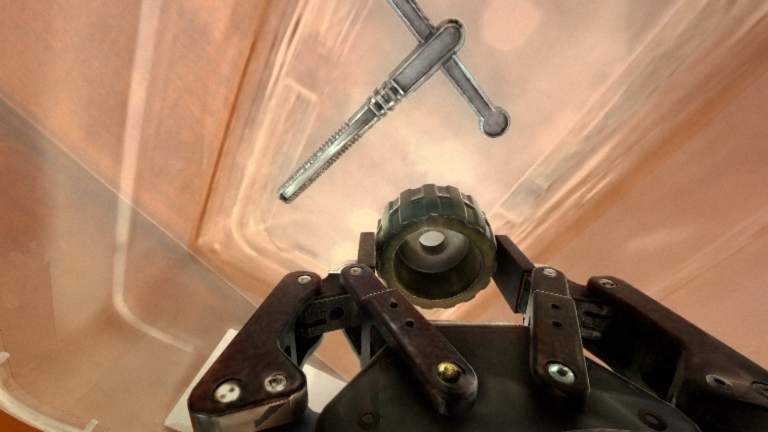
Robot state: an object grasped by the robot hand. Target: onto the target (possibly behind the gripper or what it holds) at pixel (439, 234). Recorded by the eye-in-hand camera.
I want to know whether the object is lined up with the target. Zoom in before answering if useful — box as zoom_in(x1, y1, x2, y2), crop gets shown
zoom_in(330, 130, 520, 320)
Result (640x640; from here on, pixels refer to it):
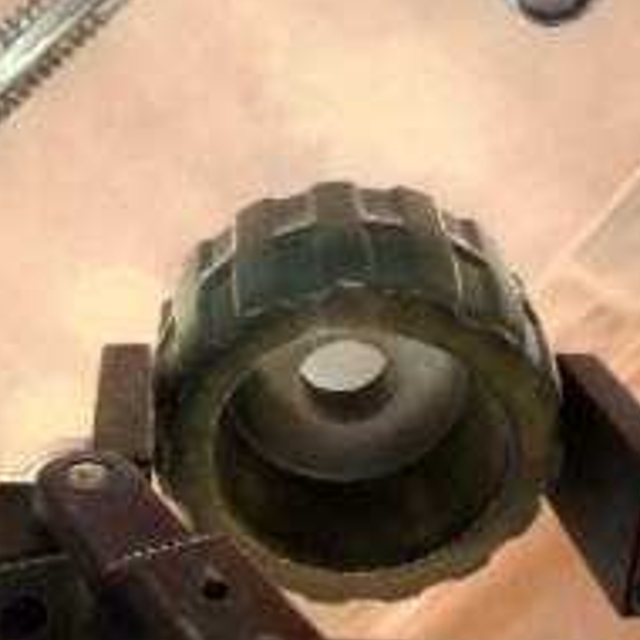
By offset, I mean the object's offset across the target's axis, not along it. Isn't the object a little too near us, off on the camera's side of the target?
Yes
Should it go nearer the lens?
No
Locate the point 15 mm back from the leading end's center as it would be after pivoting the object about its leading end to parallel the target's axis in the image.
(346, 402)
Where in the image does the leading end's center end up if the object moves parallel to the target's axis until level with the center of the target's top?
(340, 345)
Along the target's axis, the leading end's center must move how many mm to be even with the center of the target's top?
1.2 mm
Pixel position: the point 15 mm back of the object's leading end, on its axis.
(348, 401)
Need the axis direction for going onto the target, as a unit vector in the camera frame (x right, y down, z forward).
[0.07, -0.49, 0.87]
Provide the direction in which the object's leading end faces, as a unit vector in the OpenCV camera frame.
[0.05, -0.48, 0.88]
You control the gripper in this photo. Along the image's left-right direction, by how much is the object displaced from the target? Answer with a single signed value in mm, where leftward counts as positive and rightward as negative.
+4.7 mm
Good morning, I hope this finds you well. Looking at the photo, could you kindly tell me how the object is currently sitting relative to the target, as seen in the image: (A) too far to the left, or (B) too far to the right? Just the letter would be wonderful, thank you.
A
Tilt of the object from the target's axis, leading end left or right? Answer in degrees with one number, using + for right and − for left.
-1
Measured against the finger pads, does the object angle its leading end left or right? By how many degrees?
right, 4 degrees
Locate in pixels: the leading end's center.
(340, 349)
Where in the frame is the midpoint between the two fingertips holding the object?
(334, 396)
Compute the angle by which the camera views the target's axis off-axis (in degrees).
33 degrees
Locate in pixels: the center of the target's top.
(369, 350)
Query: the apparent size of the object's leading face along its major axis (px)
374 px
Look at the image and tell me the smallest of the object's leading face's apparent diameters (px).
316 px
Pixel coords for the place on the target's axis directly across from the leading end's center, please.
(370, 354)
